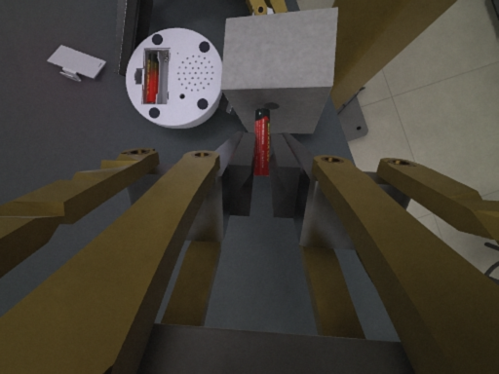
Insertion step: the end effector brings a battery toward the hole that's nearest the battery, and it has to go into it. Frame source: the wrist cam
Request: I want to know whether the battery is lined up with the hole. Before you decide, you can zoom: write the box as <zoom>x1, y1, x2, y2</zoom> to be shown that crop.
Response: <zoom>210, 60, 310, 160</zoom>
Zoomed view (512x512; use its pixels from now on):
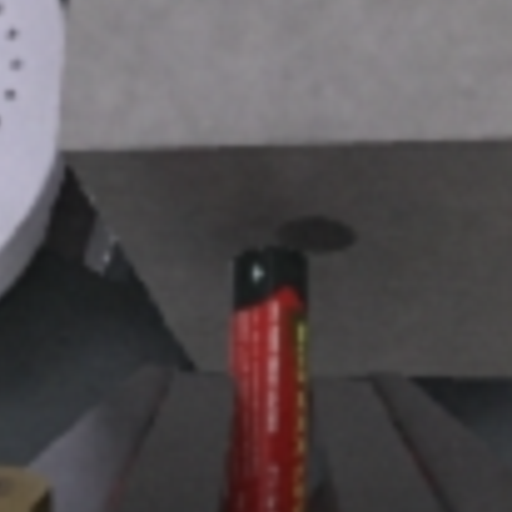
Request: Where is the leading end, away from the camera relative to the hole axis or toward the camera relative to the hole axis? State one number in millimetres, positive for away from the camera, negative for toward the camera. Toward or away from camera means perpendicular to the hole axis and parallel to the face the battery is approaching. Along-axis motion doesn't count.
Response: -8
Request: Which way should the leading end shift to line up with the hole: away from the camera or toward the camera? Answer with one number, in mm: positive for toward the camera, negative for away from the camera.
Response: -8
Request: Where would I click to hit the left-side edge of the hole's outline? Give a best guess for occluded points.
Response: (274, 234)
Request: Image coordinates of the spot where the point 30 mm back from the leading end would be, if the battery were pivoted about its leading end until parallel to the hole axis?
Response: (253, 482)
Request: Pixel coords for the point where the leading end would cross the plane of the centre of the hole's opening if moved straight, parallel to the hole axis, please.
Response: (273, 207)
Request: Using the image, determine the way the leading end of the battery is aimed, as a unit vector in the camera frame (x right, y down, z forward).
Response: [0.01, -1.00, -0.02]
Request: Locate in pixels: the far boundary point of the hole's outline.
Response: (313, 253)
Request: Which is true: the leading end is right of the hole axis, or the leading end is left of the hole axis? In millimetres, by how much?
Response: Left, 6 mm
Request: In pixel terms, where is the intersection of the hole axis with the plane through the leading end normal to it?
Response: (312, 278)
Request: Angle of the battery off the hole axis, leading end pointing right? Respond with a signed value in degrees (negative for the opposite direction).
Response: -3
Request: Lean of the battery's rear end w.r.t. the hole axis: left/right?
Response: Right
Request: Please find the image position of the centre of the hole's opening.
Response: (315, 236)
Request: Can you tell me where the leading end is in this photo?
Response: (270, 252)
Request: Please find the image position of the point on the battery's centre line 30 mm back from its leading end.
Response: (266, 485)
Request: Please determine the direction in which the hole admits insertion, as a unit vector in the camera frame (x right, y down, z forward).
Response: [0.07, -1.00, 0.03]
